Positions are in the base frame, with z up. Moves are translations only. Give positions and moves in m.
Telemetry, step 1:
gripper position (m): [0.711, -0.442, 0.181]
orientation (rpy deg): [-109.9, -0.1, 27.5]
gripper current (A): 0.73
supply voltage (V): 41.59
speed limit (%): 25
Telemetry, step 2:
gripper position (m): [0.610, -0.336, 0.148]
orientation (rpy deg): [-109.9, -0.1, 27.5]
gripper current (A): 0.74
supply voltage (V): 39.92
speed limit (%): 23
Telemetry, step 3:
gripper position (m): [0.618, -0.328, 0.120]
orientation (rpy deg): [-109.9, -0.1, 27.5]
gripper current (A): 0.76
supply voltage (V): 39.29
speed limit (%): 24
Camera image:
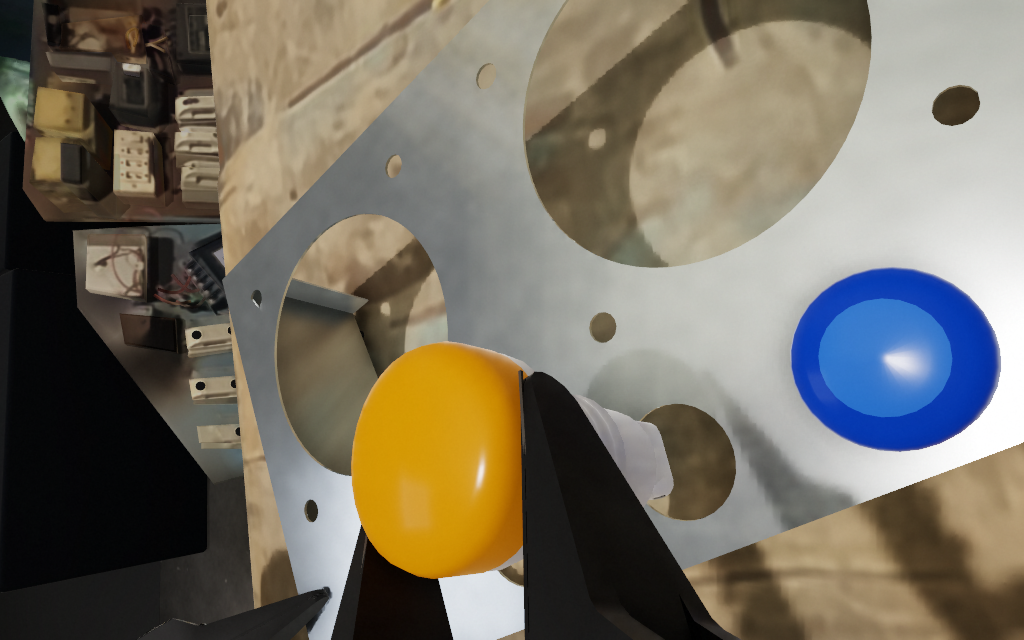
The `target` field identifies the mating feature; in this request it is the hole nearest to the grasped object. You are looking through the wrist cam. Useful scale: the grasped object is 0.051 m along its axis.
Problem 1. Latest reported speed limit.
24%
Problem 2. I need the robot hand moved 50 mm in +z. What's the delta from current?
[0.000, 0.000, 0.050]
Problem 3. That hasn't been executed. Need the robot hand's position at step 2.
[0.610, -0.336, 0.148]
